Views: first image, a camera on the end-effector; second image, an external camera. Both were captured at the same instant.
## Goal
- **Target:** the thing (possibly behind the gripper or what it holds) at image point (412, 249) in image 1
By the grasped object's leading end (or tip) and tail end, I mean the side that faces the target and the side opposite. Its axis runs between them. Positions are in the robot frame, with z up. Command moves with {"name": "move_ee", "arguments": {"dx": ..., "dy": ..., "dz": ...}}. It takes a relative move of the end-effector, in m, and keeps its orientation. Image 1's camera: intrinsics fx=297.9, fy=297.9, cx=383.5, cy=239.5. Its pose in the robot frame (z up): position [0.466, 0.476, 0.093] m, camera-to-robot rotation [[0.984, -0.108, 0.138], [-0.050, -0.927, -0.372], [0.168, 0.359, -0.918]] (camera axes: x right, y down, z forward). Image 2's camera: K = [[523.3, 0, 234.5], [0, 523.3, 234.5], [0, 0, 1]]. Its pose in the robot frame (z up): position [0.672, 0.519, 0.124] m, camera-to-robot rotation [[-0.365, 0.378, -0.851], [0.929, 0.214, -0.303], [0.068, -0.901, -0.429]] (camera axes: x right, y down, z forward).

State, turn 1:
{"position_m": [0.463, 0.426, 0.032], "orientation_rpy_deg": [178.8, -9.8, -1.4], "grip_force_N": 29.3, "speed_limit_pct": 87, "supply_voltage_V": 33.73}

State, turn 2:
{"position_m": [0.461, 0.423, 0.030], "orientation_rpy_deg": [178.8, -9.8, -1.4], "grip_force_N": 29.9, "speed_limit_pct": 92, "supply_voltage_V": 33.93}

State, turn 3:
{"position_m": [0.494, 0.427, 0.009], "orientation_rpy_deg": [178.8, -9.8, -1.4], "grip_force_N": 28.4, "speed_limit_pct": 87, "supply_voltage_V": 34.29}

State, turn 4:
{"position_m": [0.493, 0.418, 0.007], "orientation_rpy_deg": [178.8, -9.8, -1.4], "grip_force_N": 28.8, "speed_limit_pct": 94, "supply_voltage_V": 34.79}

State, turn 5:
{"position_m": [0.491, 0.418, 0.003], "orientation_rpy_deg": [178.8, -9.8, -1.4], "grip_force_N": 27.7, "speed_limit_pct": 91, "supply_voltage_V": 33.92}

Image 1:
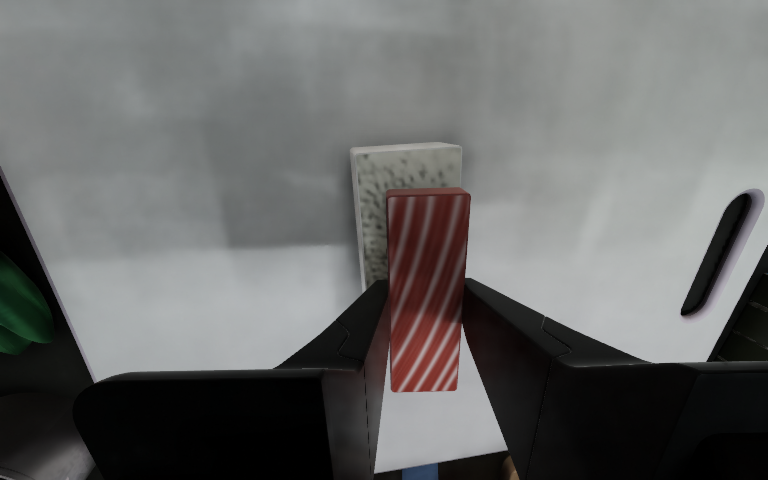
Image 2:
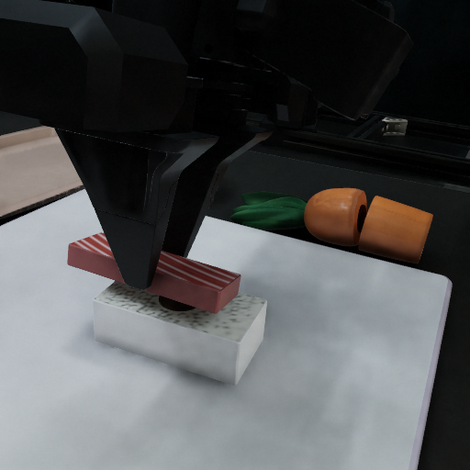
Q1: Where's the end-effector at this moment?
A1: [0.491, 0.418, 0.003]

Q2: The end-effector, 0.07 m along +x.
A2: {"name": "move_ee", "arguments": {"dx": 0.070, "dy": 0.000, "dz": 0.000}}
